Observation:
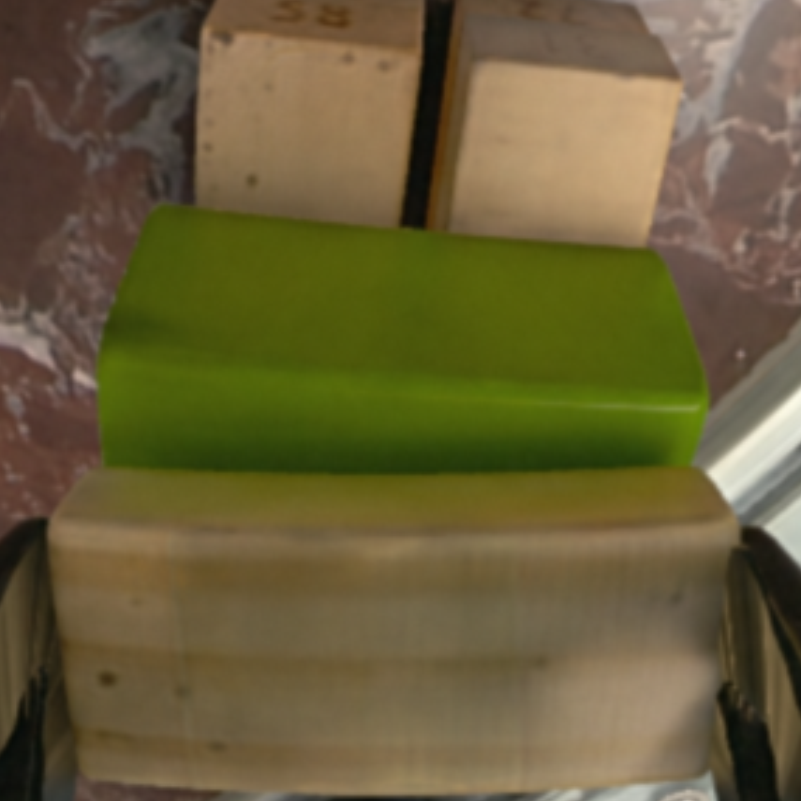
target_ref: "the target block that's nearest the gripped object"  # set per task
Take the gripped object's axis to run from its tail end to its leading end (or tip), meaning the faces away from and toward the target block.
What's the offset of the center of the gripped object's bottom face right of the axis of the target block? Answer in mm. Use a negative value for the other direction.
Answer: 0.7

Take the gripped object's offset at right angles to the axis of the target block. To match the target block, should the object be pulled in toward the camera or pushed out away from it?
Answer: Pulled in

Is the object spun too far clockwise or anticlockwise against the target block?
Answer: anticlockwise

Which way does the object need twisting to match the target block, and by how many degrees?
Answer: Clockwise, 7°

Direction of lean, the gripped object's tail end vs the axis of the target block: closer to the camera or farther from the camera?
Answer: Closer

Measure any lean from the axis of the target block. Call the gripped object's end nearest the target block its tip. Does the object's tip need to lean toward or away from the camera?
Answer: It needs to lean toward the camera.
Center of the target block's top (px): x=392, y=494
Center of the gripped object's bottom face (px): x=395, y=602
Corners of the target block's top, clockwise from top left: x=90, y=346, x=718, y=402, x=648, y=601, x=106, y=555
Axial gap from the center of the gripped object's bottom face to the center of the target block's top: 9.0 mm
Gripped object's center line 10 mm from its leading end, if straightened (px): x=393, y=681
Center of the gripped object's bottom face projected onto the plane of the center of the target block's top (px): x=397, y=538
